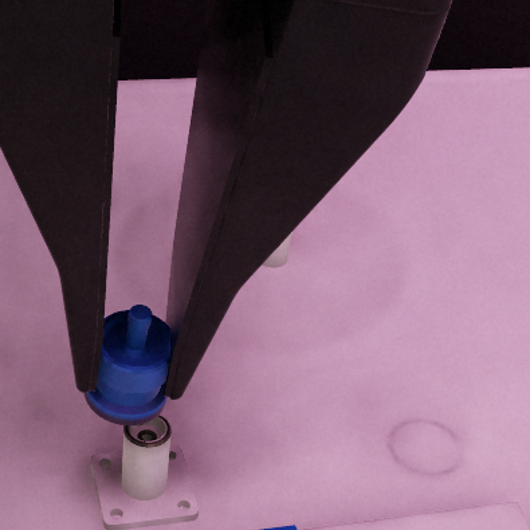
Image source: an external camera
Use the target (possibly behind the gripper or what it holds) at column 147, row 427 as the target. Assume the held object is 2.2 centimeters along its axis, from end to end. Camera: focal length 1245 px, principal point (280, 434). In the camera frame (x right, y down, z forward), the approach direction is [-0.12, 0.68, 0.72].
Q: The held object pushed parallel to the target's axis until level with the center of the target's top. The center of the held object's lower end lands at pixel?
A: (124, 420)
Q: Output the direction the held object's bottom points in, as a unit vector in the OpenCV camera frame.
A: [-0.21, 0.56, 0.80]
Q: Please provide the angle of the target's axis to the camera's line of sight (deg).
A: 43.6°
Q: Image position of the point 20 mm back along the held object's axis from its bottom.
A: (139, 320)
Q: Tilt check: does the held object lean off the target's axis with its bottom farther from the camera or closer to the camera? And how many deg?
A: Farther, 8.9°
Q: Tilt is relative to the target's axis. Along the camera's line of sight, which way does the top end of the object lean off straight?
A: Toward the camera
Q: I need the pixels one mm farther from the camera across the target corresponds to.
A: 4.1
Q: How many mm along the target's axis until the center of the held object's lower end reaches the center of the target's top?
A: 6.7 mm
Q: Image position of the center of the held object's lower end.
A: (125, 393)
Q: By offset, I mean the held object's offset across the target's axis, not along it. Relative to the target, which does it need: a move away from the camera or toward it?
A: toward
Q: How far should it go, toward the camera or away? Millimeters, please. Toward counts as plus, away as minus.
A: +1.6 mm
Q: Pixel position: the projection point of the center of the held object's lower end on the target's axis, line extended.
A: (149, 401)
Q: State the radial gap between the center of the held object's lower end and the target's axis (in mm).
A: 4.5 mm
